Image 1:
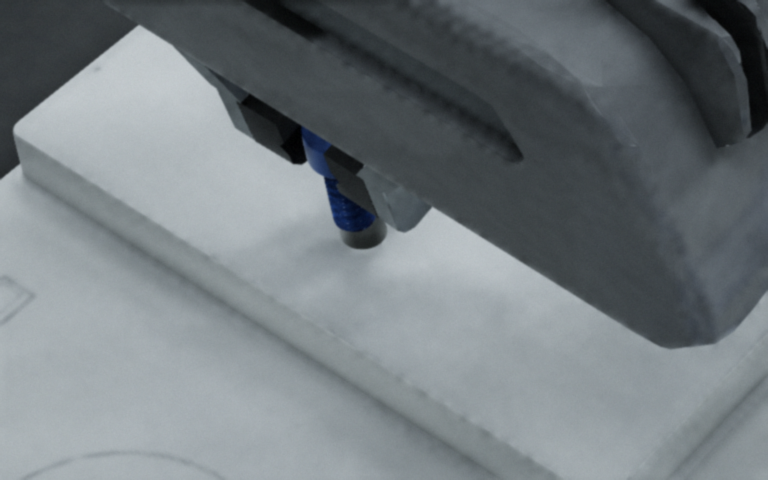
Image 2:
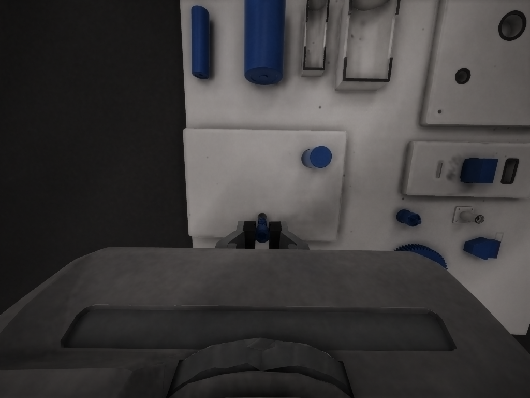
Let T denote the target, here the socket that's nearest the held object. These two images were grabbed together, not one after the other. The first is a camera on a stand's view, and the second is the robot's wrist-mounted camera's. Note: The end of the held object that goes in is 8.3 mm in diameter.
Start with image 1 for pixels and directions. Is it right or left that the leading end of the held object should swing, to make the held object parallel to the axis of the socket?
Left

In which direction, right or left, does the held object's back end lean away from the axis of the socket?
Left

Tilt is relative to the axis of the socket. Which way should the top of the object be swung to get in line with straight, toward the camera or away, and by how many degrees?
Away from the camera, 7°

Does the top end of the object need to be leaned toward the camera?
No

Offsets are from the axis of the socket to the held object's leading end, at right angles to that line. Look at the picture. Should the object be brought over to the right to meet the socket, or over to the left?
right

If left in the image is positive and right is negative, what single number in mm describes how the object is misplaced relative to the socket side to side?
+1.3 mm

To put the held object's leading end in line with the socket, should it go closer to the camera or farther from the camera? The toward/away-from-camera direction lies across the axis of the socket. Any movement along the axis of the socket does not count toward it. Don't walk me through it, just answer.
Farther

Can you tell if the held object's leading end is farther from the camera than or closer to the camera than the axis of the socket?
Closer
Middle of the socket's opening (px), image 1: (363, 231)
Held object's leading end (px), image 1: (354, 216)
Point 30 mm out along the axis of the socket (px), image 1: (350, 121)
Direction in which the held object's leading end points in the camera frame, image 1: [0.11, 0.56, 0.82]
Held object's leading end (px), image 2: (262, 221)
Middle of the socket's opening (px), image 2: (262, 217)
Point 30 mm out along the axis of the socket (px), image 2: (260, 227)
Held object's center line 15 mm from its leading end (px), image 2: (262, 228)
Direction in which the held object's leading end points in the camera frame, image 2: [-0.02, -0.31, 0.95]
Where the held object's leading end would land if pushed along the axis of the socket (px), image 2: (262, 219)
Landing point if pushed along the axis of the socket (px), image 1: (357, 238)
